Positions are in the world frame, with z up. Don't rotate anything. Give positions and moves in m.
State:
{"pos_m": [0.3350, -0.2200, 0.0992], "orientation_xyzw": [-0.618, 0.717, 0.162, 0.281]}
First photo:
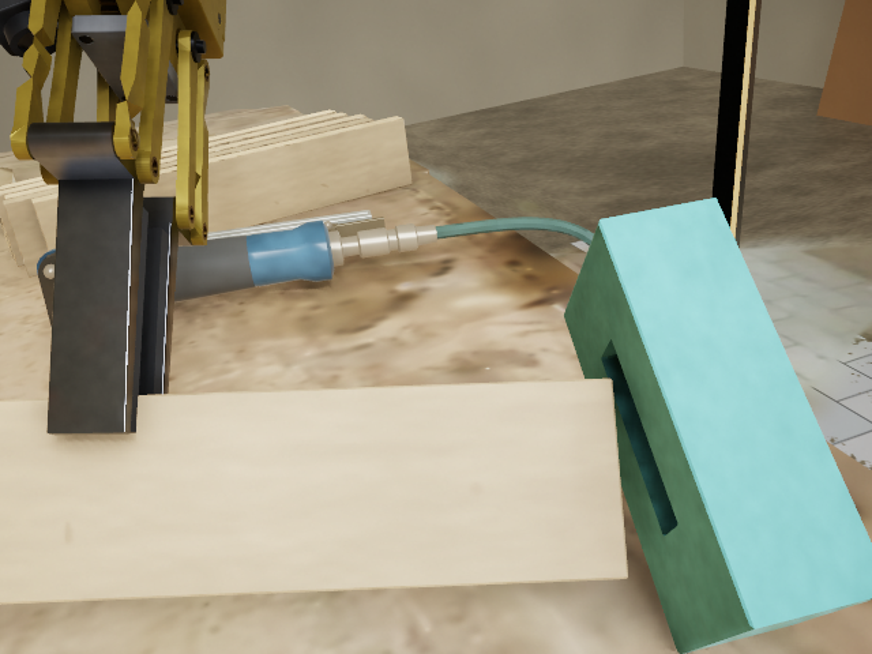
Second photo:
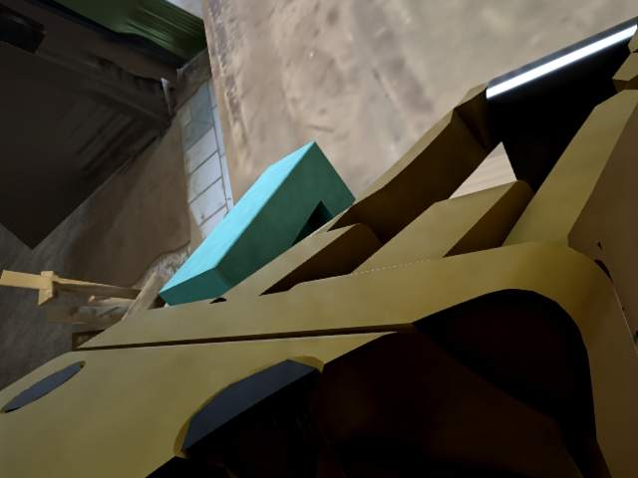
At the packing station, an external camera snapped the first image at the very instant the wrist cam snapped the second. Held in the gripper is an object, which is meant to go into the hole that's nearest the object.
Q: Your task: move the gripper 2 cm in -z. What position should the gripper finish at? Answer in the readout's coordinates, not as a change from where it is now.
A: [0.3350, -0.2200, 0.0792]
